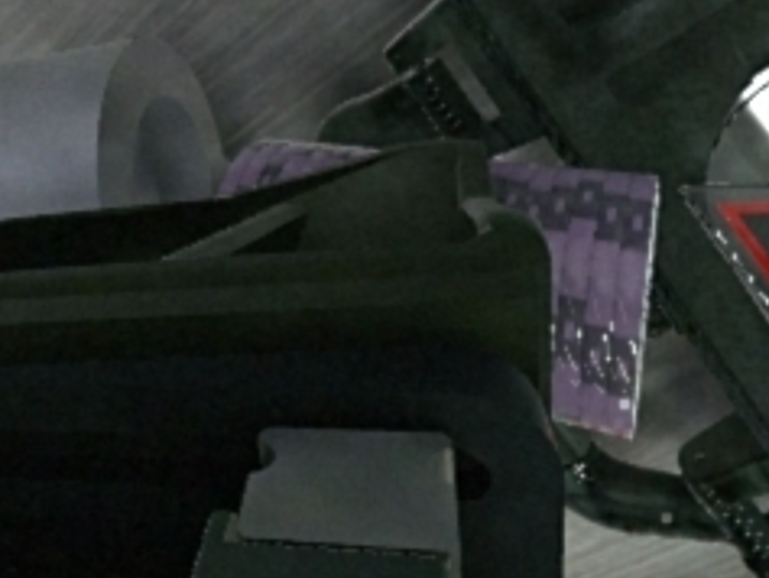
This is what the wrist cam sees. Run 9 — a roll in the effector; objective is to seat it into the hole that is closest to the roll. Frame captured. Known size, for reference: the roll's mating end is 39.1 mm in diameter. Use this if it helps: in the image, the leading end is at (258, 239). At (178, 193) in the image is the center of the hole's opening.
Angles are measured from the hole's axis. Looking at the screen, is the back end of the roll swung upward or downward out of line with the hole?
downward
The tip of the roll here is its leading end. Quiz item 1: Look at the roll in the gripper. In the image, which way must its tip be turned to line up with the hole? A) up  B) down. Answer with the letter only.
B
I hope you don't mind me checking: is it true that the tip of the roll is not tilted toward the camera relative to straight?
Yes
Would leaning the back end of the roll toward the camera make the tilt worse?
Yes
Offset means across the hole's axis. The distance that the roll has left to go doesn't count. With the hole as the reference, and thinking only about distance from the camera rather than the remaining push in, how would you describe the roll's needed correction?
Further from the camera
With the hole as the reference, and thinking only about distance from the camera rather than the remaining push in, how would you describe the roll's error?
Closer to the camera than the target
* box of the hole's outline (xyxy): [133, 95, 213, 295]
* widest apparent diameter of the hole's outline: 201 px
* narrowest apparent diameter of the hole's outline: 77 px
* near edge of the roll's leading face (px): (204, 243)
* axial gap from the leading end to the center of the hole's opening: 20.4 mm
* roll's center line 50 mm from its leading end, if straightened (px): (531, 211)
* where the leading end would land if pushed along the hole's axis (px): (162, 248)
